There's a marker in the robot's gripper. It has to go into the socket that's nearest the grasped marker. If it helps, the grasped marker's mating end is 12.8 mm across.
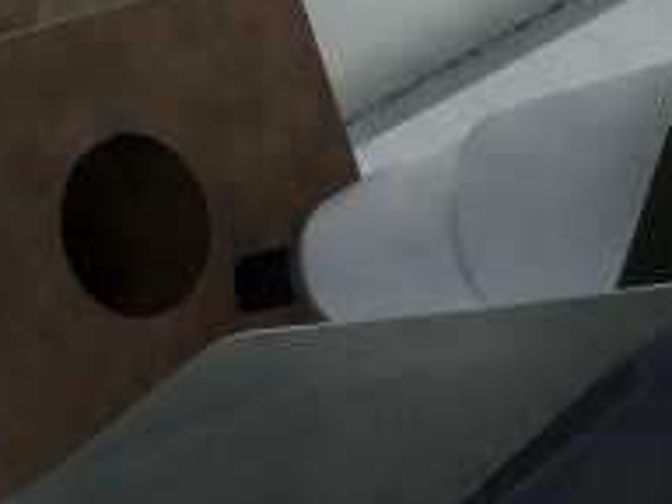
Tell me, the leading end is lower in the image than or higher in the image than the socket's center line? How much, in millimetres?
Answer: Lower, 6.5 mm

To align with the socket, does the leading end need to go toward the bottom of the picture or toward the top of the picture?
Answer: Up

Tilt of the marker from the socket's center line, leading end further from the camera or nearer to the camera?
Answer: Nearer

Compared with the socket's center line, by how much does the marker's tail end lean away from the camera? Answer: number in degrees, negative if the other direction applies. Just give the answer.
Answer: 5.8

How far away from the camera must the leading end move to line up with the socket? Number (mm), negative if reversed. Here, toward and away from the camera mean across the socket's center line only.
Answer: -7.5
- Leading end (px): (239, 287)
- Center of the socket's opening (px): (137, 224)
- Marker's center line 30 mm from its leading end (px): (556, 213)
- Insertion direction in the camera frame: [-0.78, 0.28, 0.56]
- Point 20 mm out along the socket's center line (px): (322, 173)
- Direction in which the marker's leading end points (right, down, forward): [-0.84, 0.28, 0.48]
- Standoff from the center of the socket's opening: 0.9 mm
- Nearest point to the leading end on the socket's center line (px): (146, 222)
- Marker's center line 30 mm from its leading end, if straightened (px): (530, 218)
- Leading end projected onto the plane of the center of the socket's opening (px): (231, 289)
